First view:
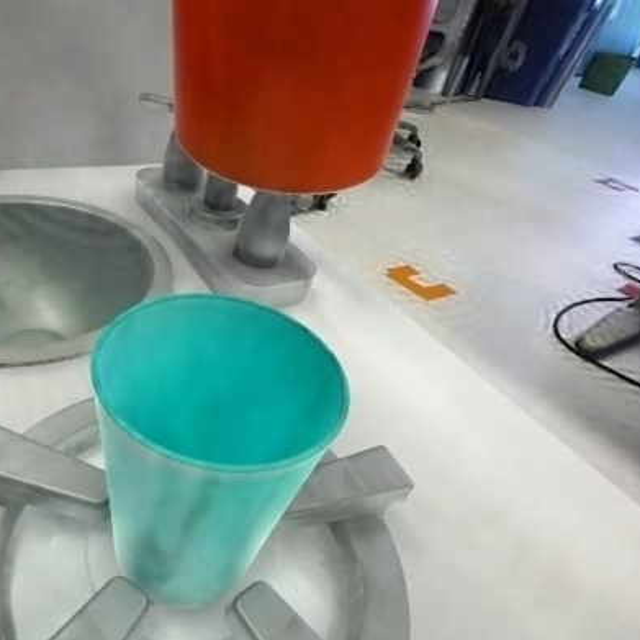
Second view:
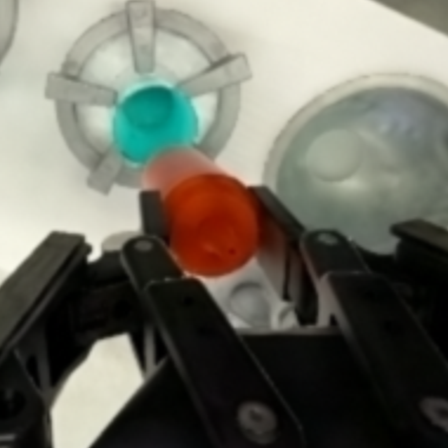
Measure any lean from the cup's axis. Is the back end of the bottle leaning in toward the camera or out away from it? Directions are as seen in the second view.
toward
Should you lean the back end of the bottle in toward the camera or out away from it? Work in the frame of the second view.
away
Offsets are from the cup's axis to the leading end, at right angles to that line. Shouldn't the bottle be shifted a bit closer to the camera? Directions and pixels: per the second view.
Yes
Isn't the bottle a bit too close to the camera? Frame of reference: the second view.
No
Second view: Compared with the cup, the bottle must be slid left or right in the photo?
Left
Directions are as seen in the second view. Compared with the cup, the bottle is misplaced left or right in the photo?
Right
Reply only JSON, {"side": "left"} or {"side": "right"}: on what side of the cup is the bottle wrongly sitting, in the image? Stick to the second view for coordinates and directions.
{"side": "right"}
